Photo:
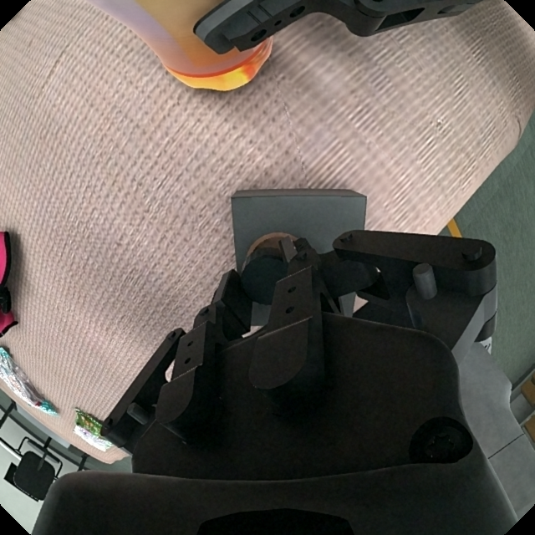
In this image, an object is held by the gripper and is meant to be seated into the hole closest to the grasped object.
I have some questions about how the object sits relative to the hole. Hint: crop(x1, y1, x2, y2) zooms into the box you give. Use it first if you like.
crop(200, 210, 320, 330)
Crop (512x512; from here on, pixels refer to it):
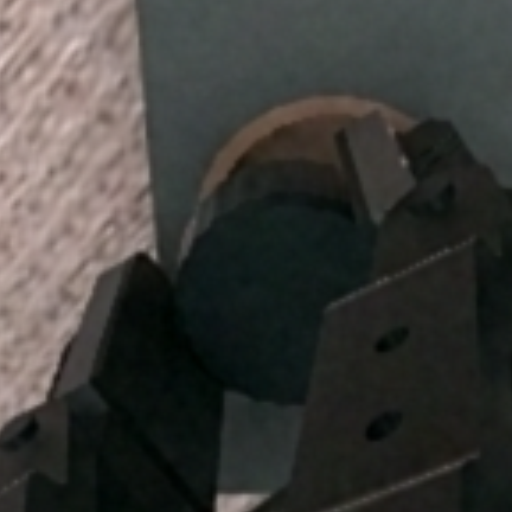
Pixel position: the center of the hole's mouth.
(332, 227)
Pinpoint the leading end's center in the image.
(292, 264)
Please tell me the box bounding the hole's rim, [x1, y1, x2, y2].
[213, 114, 450, 331]
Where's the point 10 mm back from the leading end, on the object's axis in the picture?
(293, 294)
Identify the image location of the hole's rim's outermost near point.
(324, 114)
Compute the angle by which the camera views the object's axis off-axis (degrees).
22
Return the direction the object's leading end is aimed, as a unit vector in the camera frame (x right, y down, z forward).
[0.00, -0.36, 0.93]
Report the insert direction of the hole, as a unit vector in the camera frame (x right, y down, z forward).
[-0.01, -0.42, 0.91]
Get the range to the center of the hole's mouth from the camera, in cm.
15.8 cm
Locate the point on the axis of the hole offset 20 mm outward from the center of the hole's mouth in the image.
(340, 288)
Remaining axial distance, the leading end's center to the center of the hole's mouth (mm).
12.0 mm
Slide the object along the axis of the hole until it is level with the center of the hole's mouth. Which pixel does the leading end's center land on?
(291, 230)
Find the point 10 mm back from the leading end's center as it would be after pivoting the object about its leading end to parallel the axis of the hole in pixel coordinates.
(293, 298)
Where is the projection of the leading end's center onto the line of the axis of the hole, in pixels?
(336, 262)
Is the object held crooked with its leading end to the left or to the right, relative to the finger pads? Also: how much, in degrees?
0 degrees
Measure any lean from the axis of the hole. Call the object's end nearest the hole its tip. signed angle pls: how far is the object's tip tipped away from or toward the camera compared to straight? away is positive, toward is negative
+4°
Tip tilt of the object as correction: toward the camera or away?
As correction, the tip should be tilted 4° toward the camera.
